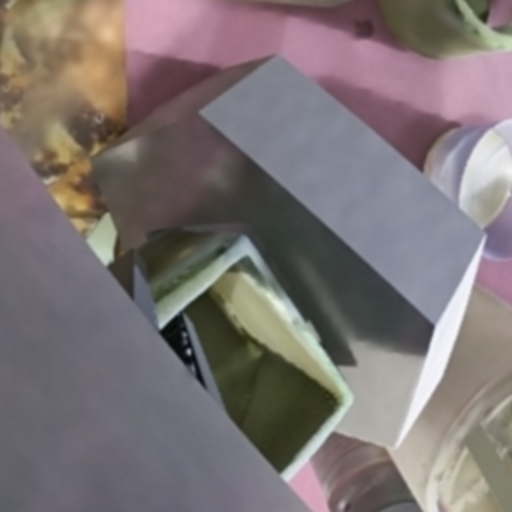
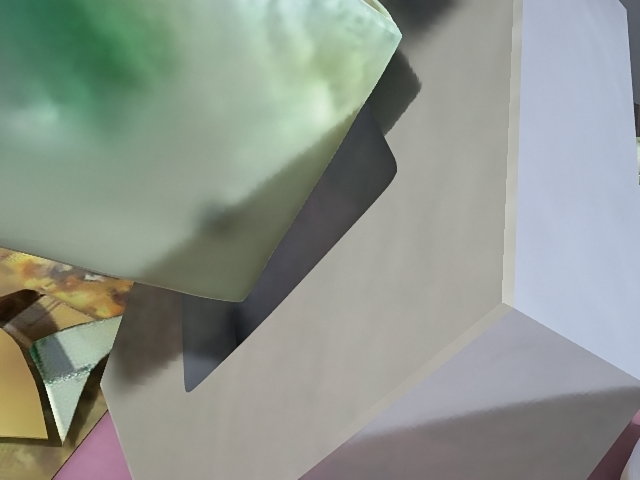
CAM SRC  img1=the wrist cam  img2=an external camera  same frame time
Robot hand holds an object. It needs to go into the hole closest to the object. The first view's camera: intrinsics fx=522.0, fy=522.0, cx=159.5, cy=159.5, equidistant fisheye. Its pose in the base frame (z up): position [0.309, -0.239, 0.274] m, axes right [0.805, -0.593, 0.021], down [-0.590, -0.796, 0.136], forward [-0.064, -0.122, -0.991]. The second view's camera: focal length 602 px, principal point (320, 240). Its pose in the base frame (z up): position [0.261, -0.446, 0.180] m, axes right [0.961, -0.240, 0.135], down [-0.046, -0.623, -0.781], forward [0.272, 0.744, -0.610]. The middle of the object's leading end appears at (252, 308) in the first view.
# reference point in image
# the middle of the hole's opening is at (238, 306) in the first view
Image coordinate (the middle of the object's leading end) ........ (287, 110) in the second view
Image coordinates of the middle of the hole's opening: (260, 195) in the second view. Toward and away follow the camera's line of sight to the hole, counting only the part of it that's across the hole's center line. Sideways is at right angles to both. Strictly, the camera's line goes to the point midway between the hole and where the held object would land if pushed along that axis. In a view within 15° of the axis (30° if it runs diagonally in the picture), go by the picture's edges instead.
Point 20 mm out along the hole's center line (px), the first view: (202, 342)
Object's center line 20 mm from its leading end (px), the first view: (209, 347)
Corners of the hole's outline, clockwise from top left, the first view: (139, 229), (249, 220), (351, 391), (230, 360)
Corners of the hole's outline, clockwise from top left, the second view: (327, 18), (404, 178), (181, 404), (182, 204)
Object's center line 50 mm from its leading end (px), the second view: (72, 17)
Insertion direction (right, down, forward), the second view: [0.76, 0.40, 0.52]
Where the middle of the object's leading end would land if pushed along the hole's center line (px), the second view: (305, 122)
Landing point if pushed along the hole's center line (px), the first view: (263, 296)
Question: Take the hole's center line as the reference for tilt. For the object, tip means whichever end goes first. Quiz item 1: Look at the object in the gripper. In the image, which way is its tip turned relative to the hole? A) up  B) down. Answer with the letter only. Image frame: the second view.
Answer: A
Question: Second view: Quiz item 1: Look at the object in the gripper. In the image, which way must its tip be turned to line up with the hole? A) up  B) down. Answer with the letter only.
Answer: B
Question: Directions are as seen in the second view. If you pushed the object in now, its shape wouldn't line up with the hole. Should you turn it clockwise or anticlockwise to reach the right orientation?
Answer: Turn it clockwise.
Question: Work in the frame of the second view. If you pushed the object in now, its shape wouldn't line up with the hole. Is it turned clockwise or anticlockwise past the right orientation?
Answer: It's turned anticlockwise past it.
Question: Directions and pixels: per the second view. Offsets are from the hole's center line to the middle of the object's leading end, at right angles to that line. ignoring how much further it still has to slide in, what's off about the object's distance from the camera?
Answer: it's too close
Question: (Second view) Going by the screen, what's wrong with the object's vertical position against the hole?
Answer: It's high
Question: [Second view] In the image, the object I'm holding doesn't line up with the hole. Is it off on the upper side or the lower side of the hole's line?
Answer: upper
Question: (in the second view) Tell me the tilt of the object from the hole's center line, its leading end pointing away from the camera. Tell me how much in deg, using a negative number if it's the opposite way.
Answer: -2.4
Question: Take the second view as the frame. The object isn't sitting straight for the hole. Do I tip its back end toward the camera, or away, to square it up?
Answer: Toward
